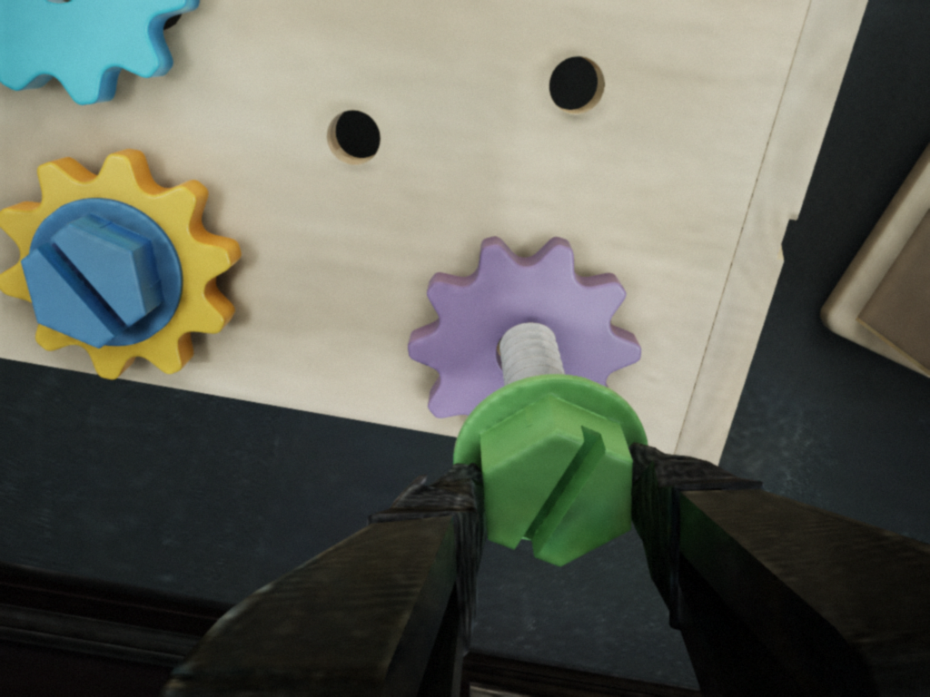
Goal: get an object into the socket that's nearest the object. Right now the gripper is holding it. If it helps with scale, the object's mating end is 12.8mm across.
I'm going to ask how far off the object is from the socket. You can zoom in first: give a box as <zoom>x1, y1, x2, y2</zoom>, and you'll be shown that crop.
<zoom>410, 300, 610, 500</zoom>
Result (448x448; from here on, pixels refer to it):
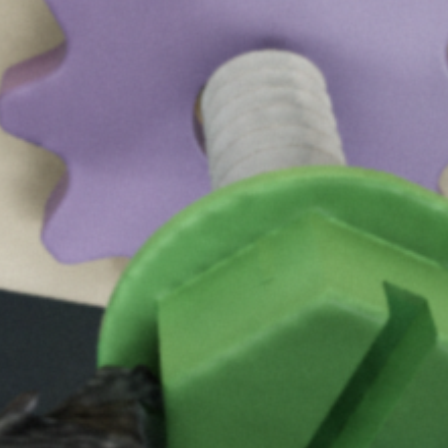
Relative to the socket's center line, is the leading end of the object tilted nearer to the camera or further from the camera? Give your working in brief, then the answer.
If it were straight, the object would be seen about 20° from end-on
It's seen about 27° from end-on
Its back end leans 27 - 20 = 7° further from the camera, so its leading end points nearer to the camera
Answer: Nearer
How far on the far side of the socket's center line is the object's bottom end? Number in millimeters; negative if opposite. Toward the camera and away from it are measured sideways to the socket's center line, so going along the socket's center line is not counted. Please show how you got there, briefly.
Leading end at (269, 92), socket at (256, 119)
Gap along the axis ≈ 4.1 mm
Pushed straight in, it lands at (267, 79)
Its miss has a component of 38.2 px nearer to the camera
Scale that way ≈ 9.13 px/mm
Offset = 38.2 / 9.13 = 4.2 mm
Answer: -4.2
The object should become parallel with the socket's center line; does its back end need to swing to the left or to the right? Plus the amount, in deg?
Left, 1°
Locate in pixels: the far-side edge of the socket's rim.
(264, 178)
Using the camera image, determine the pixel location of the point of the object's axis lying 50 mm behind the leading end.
(327, 380)
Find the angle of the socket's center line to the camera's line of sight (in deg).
21°
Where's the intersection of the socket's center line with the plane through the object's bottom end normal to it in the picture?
(258, 133)
